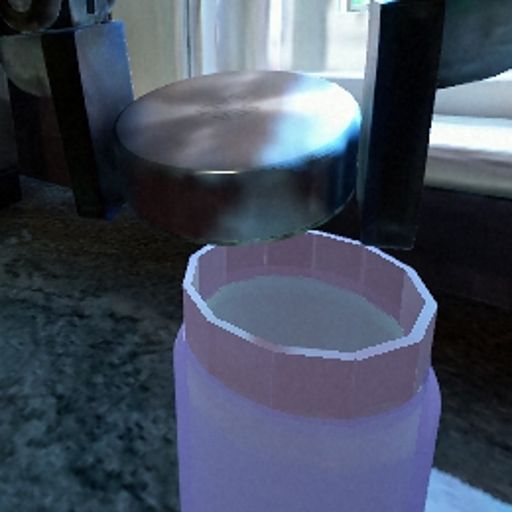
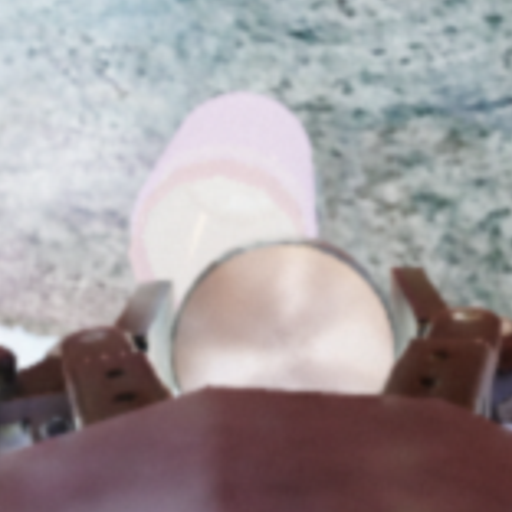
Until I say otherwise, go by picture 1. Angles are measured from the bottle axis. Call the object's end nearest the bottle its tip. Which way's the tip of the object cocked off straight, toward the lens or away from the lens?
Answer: Away
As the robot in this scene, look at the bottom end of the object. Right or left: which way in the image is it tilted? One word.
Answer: right
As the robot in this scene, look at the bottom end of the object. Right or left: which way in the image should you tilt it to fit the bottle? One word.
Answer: left
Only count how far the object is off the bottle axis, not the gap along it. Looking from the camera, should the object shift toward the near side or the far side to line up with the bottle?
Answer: Near side
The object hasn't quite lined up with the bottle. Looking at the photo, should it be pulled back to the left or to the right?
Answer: It should be pulled back to the right.
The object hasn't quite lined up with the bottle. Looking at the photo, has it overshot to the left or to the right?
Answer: It has overshot to the left.
